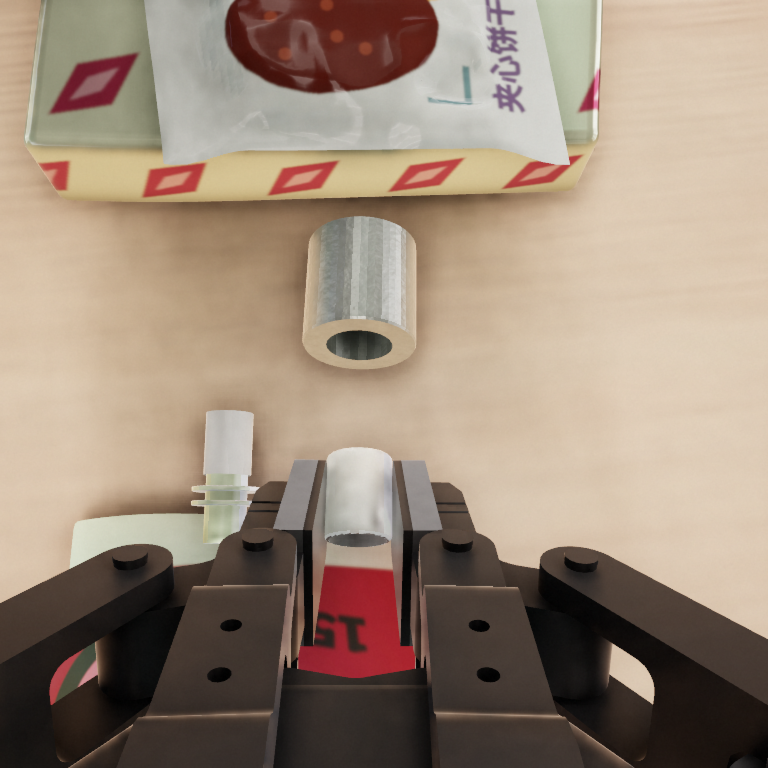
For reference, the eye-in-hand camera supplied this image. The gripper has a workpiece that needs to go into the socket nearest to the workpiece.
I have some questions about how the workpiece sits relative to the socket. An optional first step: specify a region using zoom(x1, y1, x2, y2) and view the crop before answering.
zoom(210, 270, 510, 570)
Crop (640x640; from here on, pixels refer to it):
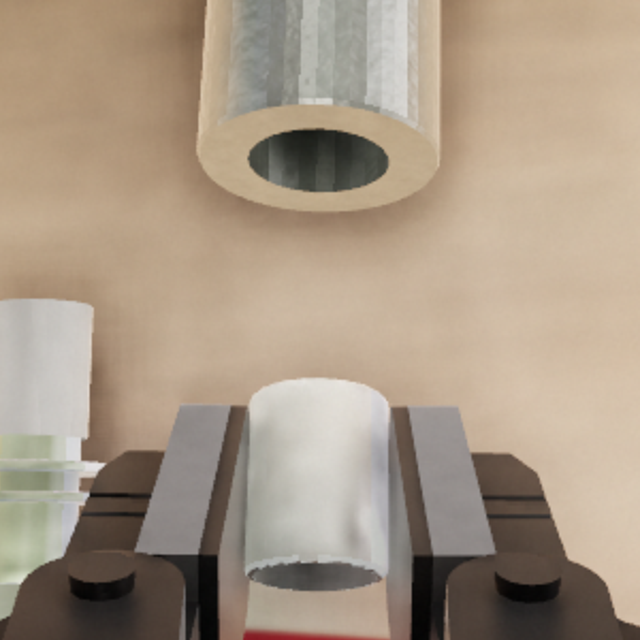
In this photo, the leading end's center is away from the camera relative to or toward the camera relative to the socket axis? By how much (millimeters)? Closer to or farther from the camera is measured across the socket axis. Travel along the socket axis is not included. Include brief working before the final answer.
Leading end at (319, 399), socket at (318, 161)
Gap along the axis ≈ 26.6 mm
Pushed straight in, it lands at (326, 169)
Its miss has a component of 7.8 px away from the camera
Scale that way ≈ 4.05 px/mm
Offset = 7.8 / 4.05 = 1.9 mm
=> away, 1.9 mm
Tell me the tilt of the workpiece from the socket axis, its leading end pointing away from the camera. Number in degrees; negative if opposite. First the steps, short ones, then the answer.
Leading end at (319, 399)
10 mm back along its center line: (317, 492)
If it were straight, that would be at (316, 493)
The difference has a component of 0.5 px toward the camera
At about 2.53 px/mm, that's 0.5 / 2.53 = 0.2 mm
Its back end leans asin(0.2 / 10) = 1° that way, so its leading end points away from the camera
=> 1
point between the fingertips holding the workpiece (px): (318, 524)
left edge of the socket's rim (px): (247, 159)
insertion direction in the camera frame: [0.02, -0.92, 0.40]
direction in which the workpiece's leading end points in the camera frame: [0.01, -0.91, 0.42]
